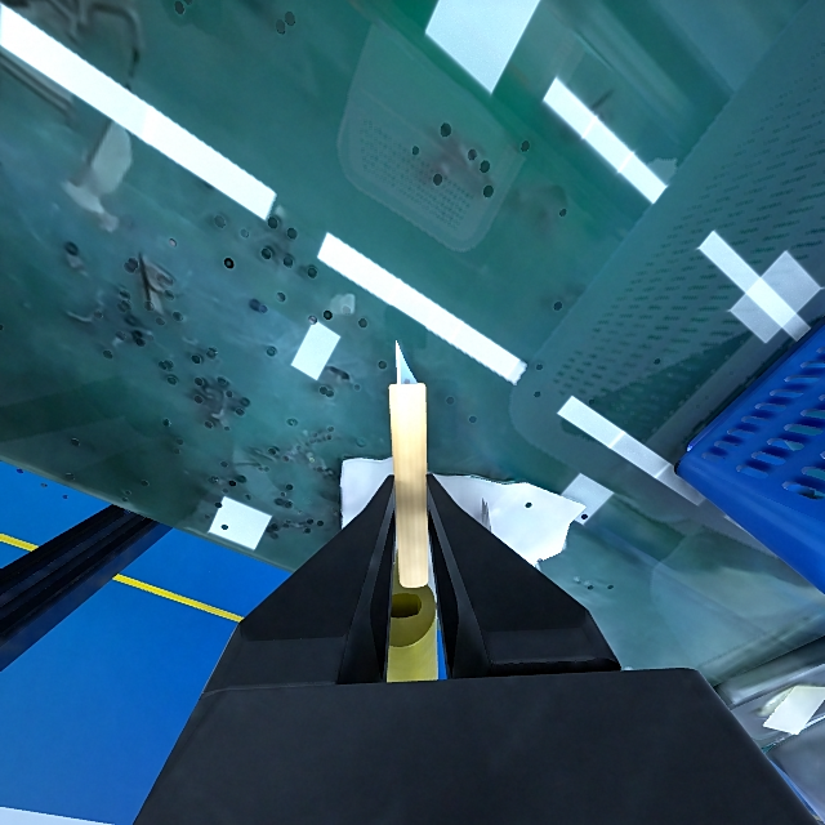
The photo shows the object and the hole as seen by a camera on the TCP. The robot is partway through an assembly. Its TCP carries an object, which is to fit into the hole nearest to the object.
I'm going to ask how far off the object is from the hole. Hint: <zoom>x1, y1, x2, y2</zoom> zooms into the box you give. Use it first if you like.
<zoom>280, 480, 460, 660</zoom>
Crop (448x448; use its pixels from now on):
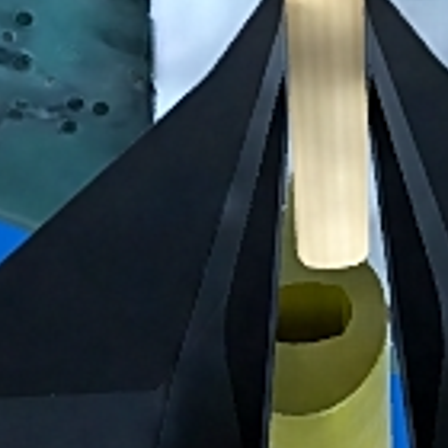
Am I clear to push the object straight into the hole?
No. Tilt the object's rear end 5° toward the viewer, pivoting on its leading end. Shift the object 7.2 mm to the left and 2.3 mm toward the viewer. Then push it straight in.
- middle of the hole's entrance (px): (303, 311)
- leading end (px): (333, 256)
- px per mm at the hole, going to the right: 4.8
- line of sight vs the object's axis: 41°
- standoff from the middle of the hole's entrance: 11.5 mm
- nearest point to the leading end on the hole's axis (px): (299, 272)
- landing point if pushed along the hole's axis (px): (335, 295)
